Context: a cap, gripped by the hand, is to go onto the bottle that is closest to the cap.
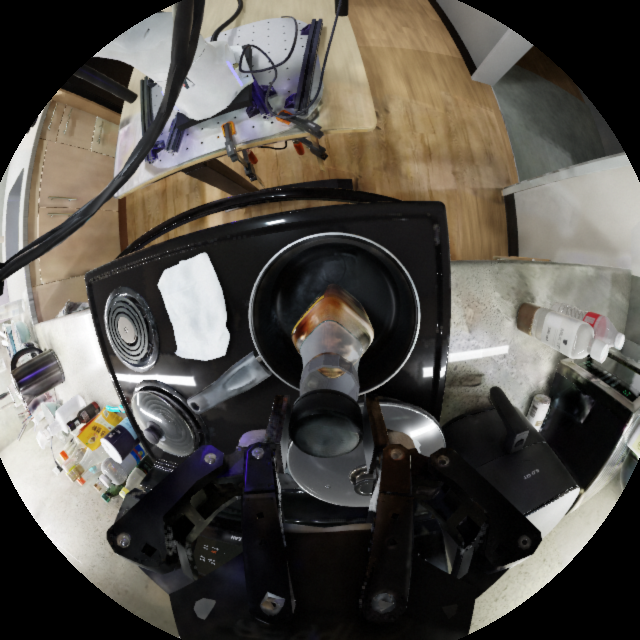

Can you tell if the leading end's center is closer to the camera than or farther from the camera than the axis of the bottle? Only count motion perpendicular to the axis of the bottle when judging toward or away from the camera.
Farther
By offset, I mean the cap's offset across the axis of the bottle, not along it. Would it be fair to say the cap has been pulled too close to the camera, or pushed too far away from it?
pushed
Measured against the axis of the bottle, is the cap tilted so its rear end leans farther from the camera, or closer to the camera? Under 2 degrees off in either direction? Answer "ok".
Farther
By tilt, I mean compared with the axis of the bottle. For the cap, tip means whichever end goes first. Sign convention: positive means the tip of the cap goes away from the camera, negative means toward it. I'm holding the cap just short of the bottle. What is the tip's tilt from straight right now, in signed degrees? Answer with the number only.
-4
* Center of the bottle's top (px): (329, 391)
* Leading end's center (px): (327, 413)
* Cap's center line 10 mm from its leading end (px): (326, 425)
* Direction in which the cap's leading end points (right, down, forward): [0.05, -0.34, 0.94]
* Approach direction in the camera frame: [0.08, -0.26, 0.96]
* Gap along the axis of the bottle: 5 mm
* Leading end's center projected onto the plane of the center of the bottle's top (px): (327, 409)
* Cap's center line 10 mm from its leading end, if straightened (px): (326, 424)
